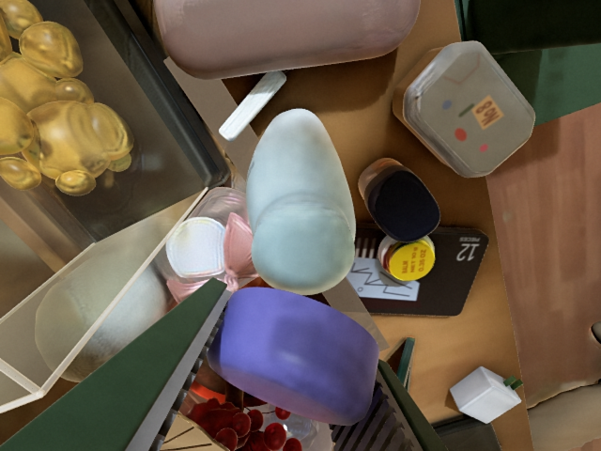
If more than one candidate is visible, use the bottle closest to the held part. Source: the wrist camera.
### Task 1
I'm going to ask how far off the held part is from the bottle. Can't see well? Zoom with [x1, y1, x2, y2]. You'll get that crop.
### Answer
[160, 131, 480, 451]
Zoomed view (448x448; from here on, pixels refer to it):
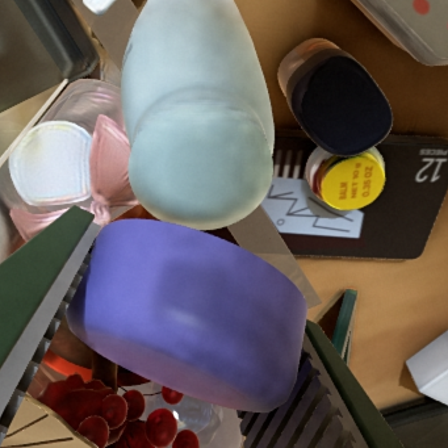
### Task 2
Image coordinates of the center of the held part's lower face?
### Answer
x=197, y=278
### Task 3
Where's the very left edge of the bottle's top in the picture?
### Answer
x=127, y=174
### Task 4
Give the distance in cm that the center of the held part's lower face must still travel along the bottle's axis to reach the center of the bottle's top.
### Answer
3.26 cm
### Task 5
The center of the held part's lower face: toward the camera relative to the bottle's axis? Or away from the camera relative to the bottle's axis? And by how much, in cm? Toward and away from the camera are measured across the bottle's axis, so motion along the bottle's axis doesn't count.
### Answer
Away, 0.34 cm
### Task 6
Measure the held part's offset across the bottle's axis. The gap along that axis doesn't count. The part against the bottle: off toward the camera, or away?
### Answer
away
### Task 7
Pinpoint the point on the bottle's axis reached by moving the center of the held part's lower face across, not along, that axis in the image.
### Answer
x=202, y=265
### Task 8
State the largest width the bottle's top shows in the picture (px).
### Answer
145 px
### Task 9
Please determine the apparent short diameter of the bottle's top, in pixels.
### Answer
123 px
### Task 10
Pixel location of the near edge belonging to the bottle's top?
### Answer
x=199, y=105
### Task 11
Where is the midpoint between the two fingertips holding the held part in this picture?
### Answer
x=173, y=321
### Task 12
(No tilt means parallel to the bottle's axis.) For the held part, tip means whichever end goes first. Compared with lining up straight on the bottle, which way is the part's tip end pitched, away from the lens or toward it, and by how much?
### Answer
Toward the lens, 24°
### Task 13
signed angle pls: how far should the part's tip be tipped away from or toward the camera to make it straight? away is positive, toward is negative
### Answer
+24°
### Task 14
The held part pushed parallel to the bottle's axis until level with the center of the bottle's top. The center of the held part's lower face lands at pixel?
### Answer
x=196, y=184
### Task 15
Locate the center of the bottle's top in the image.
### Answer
x=200, y=173
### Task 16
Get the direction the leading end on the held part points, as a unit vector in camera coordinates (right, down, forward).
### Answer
[0.33, -0.73, 0.60]
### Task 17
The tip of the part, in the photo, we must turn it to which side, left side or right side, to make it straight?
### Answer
left
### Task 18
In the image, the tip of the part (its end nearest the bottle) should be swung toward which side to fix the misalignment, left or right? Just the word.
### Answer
left
